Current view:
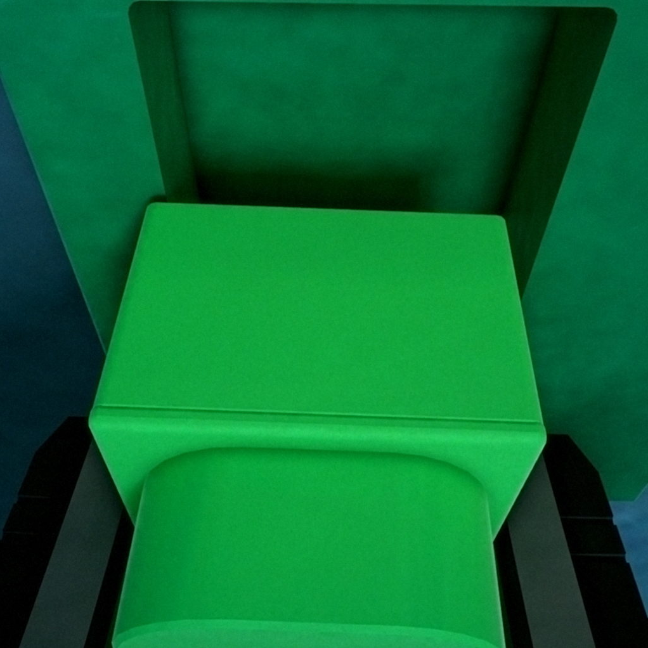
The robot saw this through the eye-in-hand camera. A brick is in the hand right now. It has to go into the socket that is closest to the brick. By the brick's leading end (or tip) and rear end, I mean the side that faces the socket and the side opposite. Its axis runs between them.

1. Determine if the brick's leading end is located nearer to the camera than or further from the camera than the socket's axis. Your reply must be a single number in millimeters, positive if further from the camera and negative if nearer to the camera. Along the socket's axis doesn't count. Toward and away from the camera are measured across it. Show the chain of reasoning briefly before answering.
Leading end at (319, 402), socket at (353, 309)
Gap along the axis ≈ 1.7 mm
Pushed straight in, it lands at (319, 391)
Its miss has a component of 81.7 px further from the camera
Scale that way ≈ 5.17 px/mm
Offset = 81.7 / 5.17 = 15.8 mm
Answer: 15.8
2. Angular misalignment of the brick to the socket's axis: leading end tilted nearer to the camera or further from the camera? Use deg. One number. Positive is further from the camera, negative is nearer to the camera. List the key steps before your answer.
Leading end at (319, 402)
20 mm back along its center line: (313, 563)
If it were straight, that would be at (317, 563)
The difference has a component of 0.3 px further from the camera
At about 3.52 px/mm, that's 0.3 / 3.52 = 0.1 mm
Its rear end leans asin(0.1 / 20) = 0° that way
Answer: 0
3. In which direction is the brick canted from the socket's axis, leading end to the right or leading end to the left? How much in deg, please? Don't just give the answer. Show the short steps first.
Leading end at (319, 402)
20 mm back along its center line: (313, 563)
If it were straight, that would be at (317, 563)
The difference has a component of 4.0 px to the left
At about 9.48 px/mm, that's 4.0 / 9.48 = 0.4 mm
Its rear end leans asin(0.4 / 20) = 1° that way, so its leading end points to the right
Answer: Right, 1 deg
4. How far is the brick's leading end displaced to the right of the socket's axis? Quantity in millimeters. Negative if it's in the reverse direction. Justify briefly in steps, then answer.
Leading end at (319, 402), socket at (353, 309)
Gap along the axis ≈ 1.7 mm
Pushed straight in, it lands at (319, 391)
Its miss has a component of 33.8 px to the left
Scale that way ≈ 8.64 px/mm
Offset = 33.8 / 8.64 = 3.9 mm
Answer: -3.9
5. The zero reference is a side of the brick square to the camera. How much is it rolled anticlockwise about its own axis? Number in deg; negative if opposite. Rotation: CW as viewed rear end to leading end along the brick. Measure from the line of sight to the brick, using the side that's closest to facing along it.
0
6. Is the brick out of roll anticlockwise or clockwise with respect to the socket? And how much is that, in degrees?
Clockwise, 1 deg
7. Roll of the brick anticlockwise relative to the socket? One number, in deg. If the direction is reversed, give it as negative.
-1
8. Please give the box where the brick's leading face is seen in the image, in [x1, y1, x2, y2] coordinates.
[145, 200, 507, 515]
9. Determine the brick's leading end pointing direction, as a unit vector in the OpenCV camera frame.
[0.03, -0.78, 0.63]
